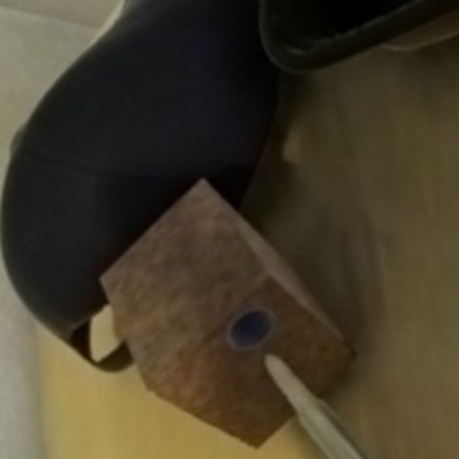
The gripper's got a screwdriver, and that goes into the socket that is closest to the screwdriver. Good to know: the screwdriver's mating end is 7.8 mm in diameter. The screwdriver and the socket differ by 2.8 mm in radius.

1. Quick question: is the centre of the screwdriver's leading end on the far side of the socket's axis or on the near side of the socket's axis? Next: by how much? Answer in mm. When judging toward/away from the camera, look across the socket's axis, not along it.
Near side, 5.3 mm
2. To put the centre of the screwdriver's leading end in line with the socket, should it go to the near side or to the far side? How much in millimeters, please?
Far side, 5.3 mm
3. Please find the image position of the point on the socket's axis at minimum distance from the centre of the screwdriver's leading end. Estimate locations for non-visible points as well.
[275, 366]
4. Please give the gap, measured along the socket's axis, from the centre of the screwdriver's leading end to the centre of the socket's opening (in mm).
15.9 mm
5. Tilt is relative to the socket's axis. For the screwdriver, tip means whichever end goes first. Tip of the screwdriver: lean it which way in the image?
Right
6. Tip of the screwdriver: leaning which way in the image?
Left
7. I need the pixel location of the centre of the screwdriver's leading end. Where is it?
[267, 356]
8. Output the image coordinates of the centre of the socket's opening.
[251, 329]
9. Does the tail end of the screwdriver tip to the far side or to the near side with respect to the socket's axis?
Far side
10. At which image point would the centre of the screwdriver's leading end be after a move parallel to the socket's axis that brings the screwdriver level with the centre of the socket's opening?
[243, 319]
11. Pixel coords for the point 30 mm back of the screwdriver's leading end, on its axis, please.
[330, 433]
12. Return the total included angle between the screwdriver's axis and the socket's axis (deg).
5.1°
